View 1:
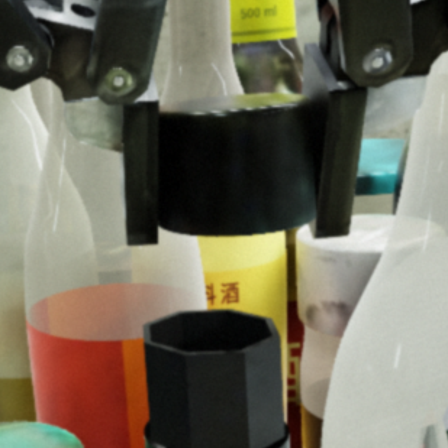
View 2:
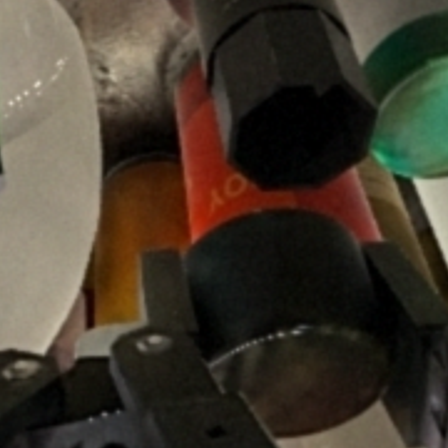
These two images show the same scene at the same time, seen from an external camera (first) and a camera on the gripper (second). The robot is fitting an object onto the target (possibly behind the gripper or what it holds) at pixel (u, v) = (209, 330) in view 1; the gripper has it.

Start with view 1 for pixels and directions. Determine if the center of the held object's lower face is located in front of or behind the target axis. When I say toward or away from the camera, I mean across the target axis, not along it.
behind
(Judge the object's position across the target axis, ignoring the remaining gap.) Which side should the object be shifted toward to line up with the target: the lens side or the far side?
the lens side
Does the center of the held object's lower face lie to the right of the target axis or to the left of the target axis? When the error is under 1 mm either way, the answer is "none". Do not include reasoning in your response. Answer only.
right
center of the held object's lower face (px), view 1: (234, 218)
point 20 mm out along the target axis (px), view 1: (203, 237)
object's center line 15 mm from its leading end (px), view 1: (231, 150)
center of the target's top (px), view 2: (300, 137)
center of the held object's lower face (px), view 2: (266, 272)
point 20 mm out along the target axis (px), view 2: (322, 213)
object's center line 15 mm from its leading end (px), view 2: (281, 338)
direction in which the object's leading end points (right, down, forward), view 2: [-0.04, -0.74, 0.68]
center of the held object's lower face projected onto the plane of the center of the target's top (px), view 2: (250, 197)
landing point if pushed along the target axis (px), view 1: (239, 306)
